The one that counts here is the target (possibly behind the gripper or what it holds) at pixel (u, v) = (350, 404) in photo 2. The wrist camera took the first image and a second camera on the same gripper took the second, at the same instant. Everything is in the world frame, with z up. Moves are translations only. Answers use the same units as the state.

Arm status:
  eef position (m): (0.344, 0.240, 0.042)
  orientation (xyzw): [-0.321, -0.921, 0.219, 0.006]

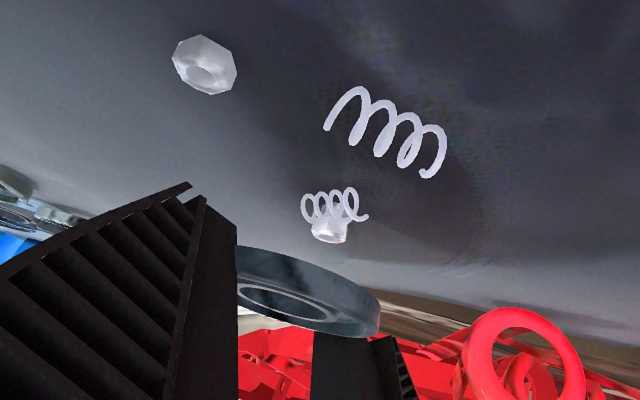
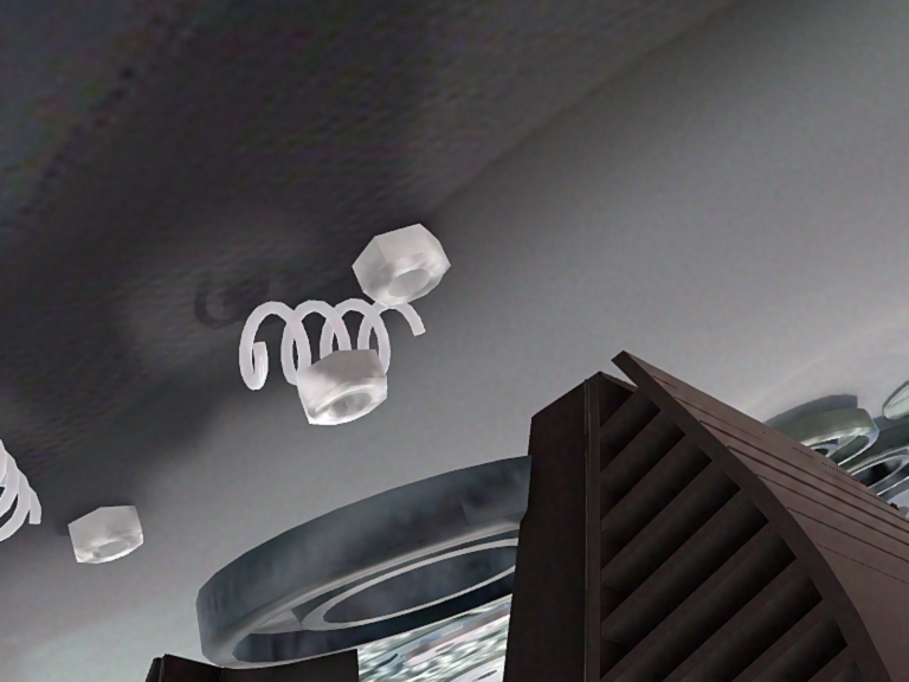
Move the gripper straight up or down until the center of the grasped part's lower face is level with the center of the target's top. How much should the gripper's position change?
(0.000, 0.000, -0.015)
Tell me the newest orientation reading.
[-0.321, -0.921, 0.219, 0.006]
